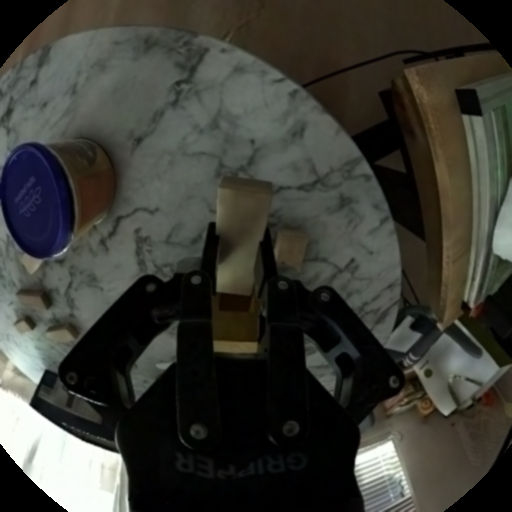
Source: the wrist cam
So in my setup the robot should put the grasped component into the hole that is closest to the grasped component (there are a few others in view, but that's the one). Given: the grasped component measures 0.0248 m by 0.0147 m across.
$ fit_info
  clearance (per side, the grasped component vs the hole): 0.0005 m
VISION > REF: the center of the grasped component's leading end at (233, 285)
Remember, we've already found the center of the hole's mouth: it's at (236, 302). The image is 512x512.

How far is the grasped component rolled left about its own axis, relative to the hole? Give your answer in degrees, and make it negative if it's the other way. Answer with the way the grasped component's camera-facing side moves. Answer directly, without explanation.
5
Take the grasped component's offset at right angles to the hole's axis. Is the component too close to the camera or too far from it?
Too far
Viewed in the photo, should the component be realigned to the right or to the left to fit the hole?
Right
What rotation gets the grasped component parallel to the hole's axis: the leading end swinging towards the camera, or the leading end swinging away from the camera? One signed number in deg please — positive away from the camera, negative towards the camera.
2
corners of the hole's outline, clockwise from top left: (219, 292), (253, 294), (254, 312), (218, 310)
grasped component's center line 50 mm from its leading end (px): (240, 227)
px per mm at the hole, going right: 1.4
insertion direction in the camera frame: [-0.16, 0.69, 0.71]
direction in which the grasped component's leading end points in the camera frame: [-0.15, 0.72, 0.68]
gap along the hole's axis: 14.8 mm
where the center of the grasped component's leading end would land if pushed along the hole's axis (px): (231, 297)
